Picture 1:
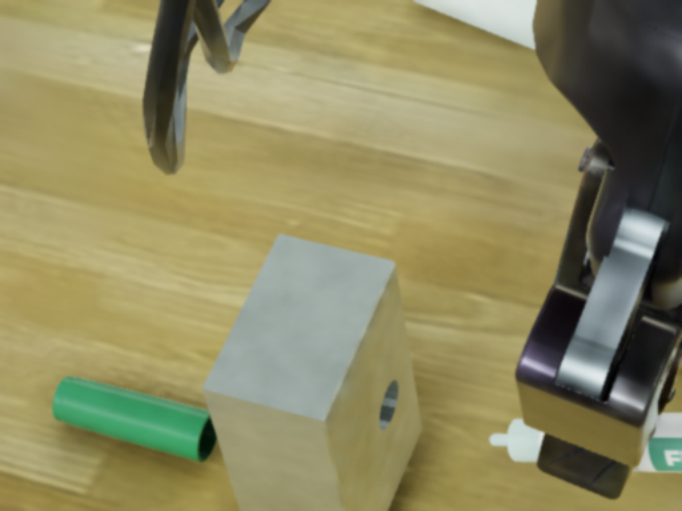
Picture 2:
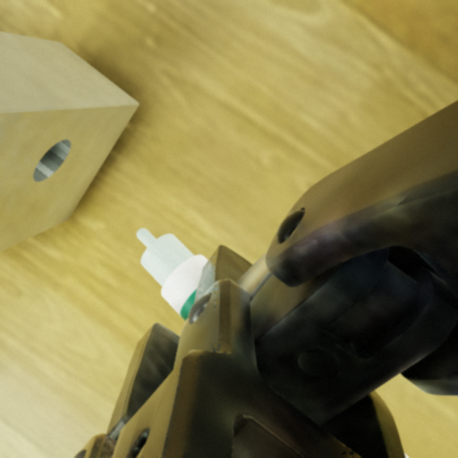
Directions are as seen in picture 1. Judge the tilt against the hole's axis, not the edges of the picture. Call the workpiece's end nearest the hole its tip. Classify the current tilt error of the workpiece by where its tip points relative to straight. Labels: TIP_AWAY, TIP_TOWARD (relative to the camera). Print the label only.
TIP_AWAY
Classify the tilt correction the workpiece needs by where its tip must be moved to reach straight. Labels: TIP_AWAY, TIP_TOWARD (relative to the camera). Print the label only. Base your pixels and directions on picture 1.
TIP_TOWARD
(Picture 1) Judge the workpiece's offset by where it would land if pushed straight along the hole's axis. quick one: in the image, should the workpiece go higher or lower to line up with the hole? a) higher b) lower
a
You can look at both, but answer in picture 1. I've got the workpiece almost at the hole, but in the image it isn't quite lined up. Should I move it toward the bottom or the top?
top
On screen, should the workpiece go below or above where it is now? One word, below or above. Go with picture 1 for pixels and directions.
above
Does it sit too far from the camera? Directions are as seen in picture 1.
Yes.
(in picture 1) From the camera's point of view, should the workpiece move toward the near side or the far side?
Toward the near side.
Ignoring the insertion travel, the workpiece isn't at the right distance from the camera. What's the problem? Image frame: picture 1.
It's too far from the camera.
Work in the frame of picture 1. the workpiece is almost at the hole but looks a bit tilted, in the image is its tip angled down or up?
its tip is angled down.
